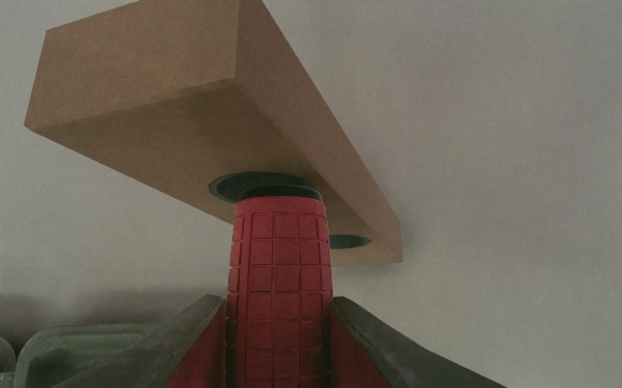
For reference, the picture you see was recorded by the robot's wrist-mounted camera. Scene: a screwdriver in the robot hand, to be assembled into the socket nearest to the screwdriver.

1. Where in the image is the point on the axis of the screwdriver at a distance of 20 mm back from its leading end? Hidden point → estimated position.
[280, 281]
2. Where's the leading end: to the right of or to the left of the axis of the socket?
Right
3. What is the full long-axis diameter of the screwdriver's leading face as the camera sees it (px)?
79
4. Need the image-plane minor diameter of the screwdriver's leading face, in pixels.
17
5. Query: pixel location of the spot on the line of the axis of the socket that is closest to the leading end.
[262, 202]
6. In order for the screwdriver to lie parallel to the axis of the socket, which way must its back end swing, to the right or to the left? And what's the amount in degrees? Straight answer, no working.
1° left
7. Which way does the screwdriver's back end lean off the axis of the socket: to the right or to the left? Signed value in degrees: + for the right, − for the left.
1
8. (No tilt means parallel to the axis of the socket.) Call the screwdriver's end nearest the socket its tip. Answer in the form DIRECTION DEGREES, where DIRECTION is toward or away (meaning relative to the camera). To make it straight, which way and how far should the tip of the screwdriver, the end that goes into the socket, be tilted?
away 7
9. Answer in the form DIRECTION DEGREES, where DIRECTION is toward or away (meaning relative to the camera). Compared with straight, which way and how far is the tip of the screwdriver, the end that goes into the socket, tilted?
toward 7
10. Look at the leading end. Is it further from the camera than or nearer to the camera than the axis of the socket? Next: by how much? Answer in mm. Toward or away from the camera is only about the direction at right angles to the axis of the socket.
10 mm nearer
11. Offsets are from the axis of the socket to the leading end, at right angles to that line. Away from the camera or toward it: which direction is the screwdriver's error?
Toward the camera.
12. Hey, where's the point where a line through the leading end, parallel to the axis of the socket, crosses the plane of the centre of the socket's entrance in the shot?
[281, 176]
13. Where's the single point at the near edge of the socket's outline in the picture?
[262, 174]
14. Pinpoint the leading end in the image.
[280, 188]
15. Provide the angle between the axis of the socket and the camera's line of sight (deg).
71
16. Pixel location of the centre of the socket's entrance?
[262, 191]
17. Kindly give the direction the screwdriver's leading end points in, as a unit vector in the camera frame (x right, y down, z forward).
[-0.01, -0.98, 0.20]
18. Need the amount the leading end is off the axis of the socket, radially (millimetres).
11
